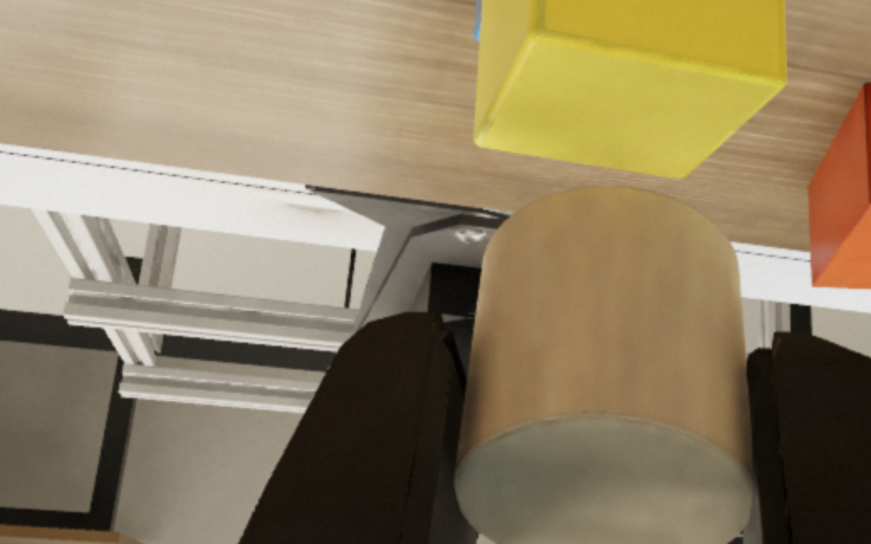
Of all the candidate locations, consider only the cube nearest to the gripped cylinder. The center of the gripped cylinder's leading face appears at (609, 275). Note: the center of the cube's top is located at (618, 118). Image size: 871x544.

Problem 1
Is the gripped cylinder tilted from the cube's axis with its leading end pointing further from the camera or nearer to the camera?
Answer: further
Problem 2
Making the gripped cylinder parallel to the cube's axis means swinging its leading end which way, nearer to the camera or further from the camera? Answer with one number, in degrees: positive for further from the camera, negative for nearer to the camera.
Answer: -24
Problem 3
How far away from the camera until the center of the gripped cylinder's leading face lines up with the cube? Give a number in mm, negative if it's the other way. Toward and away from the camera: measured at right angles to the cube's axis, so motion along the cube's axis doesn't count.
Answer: -6.6
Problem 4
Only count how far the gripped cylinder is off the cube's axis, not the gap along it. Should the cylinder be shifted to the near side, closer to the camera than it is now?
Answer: Yes
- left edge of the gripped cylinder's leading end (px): (483, 271)
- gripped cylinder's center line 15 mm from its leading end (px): (606, 379)
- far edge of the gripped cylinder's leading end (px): (607, 353)
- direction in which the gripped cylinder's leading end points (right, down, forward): [0.07, -0.73, 0.68]
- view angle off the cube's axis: 64 degrees
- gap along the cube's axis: 17.2 mm
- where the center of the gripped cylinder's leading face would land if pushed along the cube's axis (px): (613, 142)
